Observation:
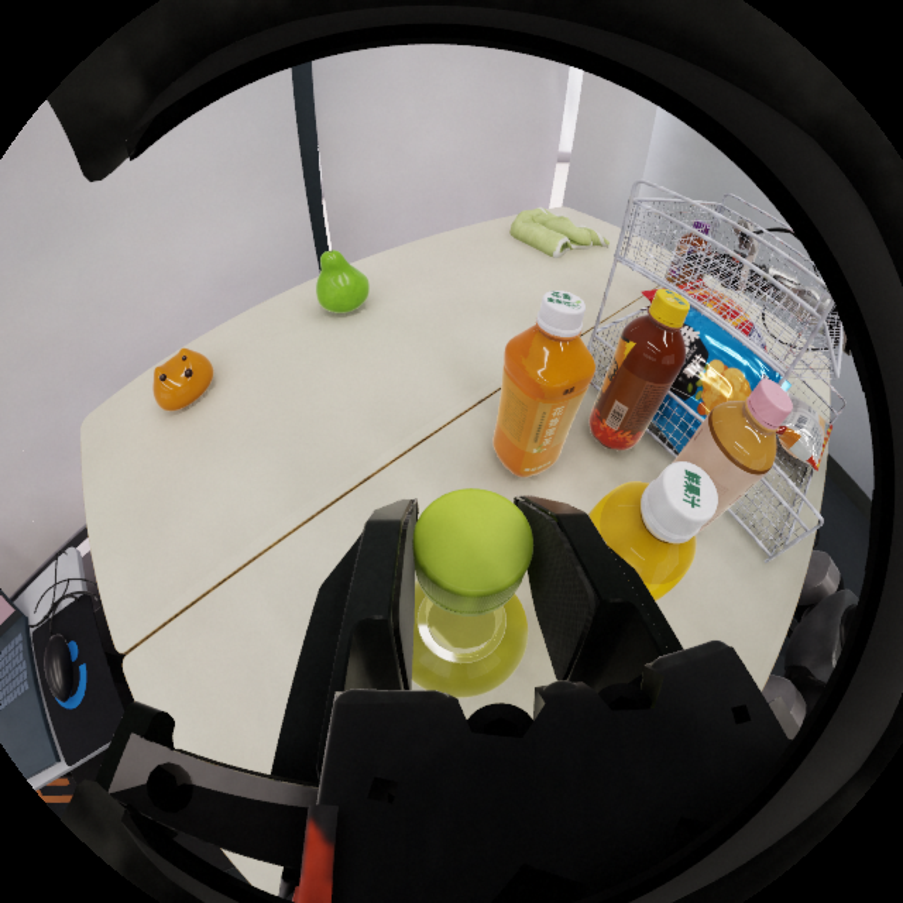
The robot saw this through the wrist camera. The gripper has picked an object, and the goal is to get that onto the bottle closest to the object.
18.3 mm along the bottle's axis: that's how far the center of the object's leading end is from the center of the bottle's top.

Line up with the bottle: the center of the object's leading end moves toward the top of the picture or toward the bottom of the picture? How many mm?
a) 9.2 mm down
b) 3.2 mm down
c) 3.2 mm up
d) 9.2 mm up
a
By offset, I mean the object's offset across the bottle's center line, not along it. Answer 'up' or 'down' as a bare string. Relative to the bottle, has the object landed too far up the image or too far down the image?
up
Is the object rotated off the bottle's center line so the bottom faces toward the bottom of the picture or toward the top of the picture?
Down
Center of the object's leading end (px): [469, 565]
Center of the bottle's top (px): [464, 611]
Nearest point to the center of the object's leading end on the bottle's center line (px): [467, 597]
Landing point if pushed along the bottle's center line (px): [466, 583]
